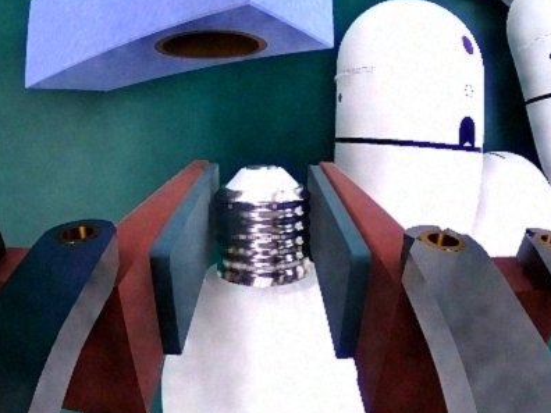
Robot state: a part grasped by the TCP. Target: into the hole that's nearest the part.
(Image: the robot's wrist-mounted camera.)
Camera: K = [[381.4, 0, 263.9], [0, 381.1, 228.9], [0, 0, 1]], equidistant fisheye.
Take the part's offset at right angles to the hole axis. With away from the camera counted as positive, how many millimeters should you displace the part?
4.3 mm
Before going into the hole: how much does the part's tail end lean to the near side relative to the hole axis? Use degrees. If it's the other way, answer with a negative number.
-2
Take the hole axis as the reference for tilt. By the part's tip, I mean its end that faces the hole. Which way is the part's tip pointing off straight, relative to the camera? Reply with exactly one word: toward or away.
toward
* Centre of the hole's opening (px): [210, 46]
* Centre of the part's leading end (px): [262, 165]
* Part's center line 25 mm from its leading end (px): [263, 260]
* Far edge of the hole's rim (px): [213, 57]
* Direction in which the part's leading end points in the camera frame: [-0.01, -0.97, -0.24]
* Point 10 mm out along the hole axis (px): [210, 82]
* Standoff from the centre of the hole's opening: 32.0 mm
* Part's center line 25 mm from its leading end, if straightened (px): [262, 261]
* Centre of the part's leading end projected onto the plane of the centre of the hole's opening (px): [260, 41]
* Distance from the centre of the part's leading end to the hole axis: 13.5 mm
